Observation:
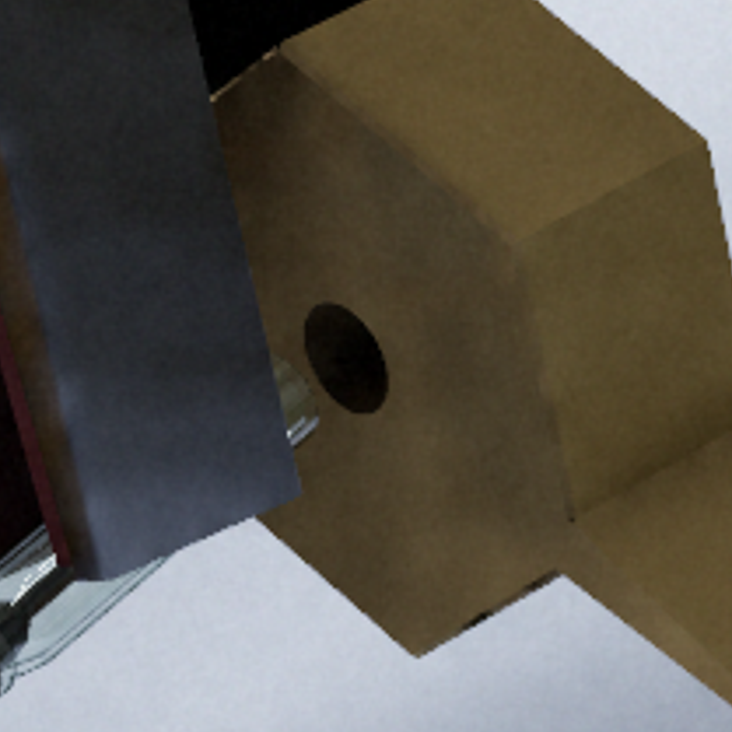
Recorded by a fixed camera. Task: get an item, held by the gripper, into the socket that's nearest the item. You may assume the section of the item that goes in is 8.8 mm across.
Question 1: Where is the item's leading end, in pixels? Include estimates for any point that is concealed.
(277, 392)
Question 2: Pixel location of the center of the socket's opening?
(345, 358)
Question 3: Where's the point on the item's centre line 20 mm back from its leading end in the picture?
(125, 522)
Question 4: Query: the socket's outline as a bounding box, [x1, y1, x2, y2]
[304, 302, 388, 414]
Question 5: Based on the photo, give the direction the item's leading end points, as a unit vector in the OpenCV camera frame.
[0.52, -0.50, 0.69]
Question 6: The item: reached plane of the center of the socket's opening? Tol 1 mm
no
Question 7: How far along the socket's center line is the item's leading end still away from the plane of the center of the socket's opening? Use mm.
7.9 mm
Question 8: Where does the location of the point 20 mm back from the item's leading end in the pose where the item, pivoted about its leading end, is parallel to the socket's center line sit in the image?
(89, 492)
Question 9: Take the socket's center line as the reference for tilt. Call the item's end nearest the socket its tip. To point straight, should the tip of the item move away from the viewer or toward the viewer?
toward
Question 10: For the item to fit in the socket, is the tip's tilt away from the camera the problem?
Yes
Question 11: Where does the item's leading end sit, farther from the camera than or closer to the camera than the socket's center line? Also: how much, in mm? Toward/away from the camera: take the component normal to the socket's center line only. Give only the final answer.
0.8 mm closer
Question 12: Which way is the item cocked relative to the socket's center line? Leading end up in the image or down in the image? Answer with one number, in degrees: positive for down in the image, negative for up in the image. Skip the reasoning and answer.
-9.6
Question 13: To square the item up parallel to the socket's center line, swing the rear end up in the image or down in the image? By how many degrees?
9.6 degrees up
